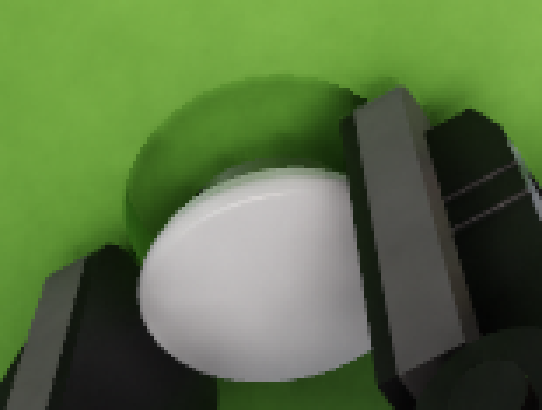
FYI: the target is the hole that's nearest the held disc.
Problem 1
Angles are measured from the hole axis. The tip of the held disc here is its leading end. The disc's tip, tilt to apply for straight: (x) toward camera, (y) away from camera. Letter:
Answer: y
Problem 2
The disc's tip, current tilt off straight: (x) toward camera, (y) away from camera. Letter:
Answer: x
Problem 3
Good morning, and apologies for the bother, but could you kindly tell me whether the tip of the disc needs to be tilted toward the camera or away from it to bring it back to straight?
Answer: Away
